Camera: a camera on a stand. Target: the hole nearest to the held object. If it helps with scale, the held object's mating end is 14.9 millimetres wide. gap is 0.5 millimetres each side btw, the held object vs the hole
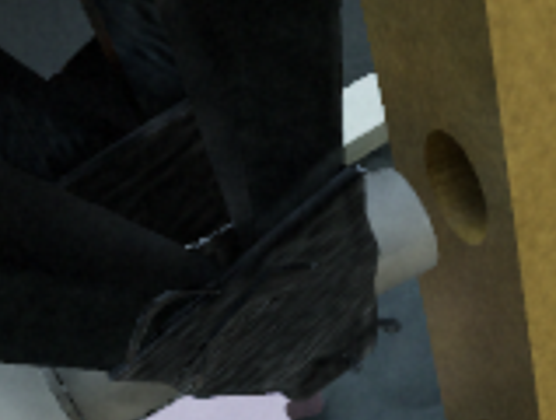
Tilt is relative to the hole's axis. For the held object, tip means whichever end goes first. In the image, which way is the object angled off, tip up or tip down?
Tip up
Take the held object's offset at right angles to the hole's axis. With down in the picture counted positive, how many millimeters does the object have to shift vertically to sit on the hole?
-1.6 mm
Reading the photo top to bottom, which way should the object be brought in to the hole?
Toward the top
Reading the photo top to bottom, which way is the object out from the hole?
Toward the bottom
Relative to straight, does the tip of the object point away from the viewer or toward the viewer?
toward
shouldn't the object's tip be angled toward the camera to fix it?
no
